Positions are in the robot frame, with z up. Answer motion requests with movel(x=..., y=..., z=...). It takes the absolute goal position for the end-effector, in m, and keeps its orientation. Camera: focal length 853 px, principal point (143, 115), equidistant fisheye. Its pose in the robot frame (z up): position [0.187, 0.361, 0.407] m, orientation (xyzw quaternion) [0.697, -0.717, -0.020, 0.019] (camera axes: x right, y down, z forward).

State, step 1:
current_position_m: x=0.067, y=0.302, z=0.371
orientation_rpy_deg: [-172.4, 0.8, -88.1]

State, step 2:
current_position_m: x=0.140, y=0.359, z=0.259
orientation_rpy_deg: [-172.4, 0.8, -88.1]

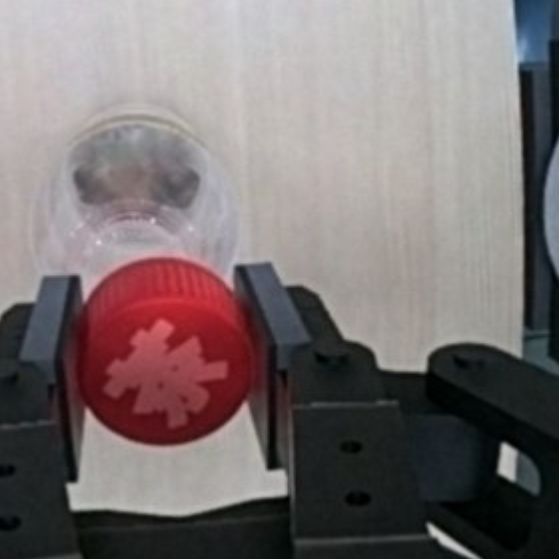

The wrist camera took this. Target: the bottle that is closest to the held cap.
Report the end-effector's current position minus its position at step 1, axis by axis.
x=0.073, y=0.057, z=-0.112
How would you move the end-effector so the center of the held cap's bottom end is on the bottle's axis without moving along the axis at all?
movel(x=0.141, y=0.364, z=0.259)
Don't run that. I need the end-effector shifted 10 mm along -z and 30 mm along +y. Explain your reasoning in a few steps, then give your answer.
Now at x=0.140, y=0.359, z=0.259
Move by x=0.000, y=0.030, z=-0.010
x: 0.140 + 0.000 = 0.140
y: 0.359 + 0.030 = 0.389
z: 0.259 - 0.010 = 0.249
Answer: movel(x=0.140, y=0.389, z=0.249)
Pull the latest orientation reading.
[-172.4, 0.8, -88.1]
